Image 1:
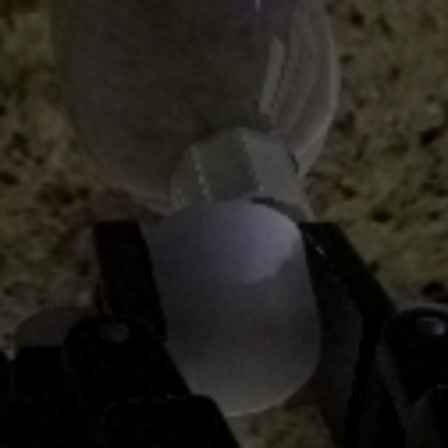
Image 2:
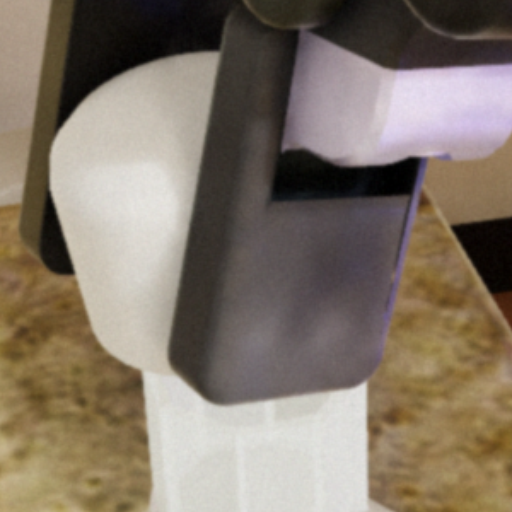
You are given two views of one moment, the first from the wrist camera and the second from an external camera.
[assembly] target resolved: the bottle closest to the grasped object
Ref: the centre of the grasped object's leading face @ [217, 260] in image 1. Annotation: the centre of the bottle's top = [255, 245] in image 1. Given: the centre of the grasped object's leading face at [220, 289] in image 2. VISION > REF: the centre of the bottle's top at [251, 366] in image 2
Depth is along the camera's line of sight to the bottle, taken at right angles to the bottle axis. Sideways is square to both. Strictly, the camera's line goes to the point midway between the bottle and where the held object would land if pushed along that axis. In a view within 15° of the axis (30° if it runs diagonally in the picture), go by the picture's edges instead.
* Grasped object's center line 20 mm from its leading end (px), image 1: [233, 362]
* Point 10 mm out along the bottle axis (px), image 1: [267, 285]
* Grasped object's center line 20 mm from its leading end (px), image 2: [180, 132]
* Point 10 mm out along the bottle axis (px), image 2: [247, 285]
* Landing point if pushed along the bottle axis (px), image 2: [223, 328]
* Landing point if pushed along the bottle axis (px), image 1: [211, 240]

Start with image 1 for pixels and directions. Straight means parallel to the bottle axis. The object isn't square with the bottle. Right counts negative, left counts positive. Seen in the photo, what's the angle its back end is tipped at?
4.4°

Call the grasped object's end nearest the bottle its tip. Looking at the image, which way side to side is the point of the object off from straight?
Right

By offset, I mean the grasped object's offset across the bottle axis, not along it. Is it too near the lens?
Yes

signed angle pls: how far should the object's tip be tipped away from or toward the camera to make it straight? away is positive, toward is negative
+8.5°

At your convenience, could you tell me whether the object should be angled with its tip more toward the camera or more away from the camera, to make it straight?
Away

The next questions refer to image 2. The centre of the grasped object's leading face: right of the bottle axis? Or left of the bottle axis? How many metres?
Left, 0.0028 m
